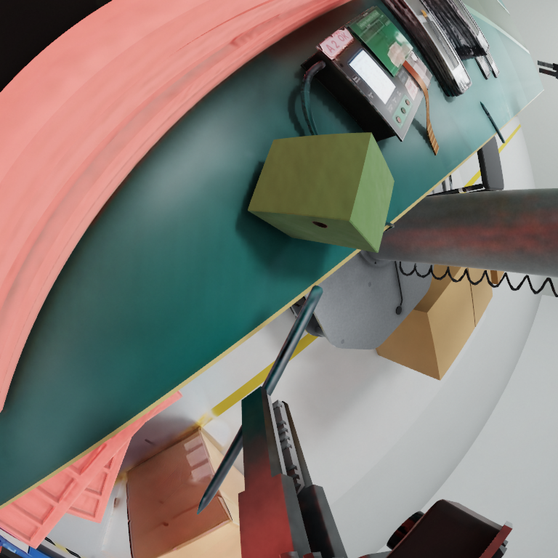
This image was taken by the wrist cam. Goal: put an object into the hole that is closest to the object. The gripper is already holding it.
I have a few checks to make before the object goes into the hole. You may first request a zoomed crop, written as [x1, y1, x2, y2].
[230, 210, 390, 370]
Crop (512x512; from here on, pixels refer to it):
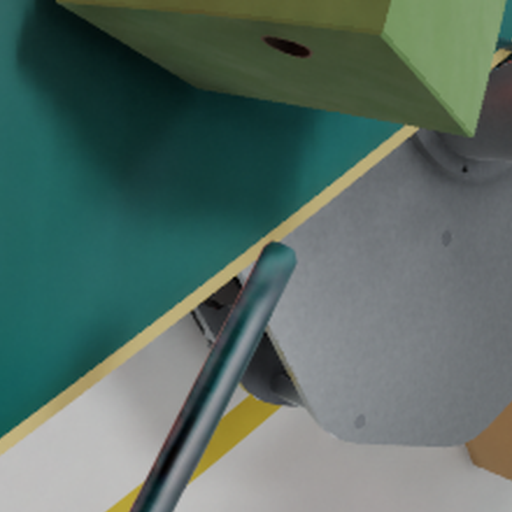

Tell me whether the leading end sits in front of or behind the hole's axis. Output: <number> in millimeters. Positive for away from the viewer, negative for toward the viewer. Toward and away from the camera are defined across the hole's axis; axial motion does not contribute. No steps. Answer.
2

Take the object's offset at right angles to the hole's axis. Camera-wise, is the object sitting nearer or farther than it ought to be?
farther

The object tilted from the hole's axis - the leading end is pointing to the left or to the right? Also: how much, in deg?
Right, 8.5°

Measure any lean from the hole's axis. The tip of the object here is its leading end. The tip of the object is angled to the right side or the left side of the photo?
It is angled to the right side.

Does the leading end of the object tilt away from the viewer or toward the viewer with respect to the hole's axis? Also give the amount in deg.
Away, 8.5°

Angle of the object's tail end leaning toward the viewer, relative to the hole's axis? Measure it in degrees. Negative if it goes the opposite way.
8.5

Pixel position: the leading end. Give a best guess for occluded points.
(284, 247)

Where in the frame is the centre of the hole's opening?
(286, 47)

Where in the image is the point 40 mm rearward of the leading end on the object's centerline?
(160, 497)

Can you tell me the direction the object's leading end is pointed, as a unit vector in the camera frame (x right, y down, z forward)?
[0.45, -0.88, 0.17]

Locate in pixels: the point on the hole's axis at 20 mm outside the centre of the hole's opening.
(247, 176)

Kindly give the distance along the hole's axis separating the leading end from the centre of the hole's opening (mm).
28 mm

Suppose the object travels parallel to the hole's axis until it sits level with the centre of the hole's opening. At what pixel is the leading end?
(338, 66)

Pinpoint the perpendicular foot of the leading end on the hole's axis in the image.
(230, 229)

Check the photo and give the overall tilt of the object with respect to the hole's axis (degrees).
12.0°
